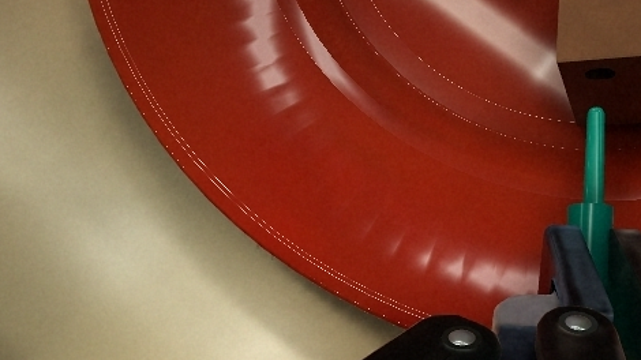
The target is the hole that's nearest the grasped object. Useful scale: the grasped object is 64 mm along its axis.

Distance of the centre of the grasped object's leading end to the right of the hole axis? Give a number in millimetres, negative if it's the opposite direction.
-0.5
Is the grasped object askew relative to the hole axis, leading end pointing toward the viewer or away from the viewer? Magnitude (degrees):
Toward, 5.5°
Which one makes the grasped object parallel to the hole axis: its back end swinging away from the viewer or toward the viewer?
Toward
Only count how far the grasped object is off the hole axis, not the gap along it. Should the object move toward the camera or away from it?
away
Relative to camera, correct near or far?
Far
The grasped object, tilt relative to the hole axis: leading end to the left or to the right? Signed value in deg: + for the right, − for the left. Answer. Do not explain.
-0.6
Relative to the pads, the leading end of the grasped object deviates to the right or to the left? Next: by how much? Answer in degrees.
Right, 0.3°
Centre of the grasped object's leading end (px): (596, 108)
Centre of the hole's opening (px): (600, 73)
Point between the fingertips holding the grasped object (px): (585, 267)
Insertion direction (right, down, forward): [0.09, -0.98, 0.20]
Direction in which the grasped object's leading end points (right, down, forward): [0.05, -0.99, 0.11]
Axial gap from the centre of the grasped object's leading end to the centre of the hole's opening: 9.2 mm
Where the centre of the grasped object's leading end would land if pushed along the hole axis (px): (597, 69)
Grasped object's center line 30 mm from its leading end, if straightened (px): (590, 242)
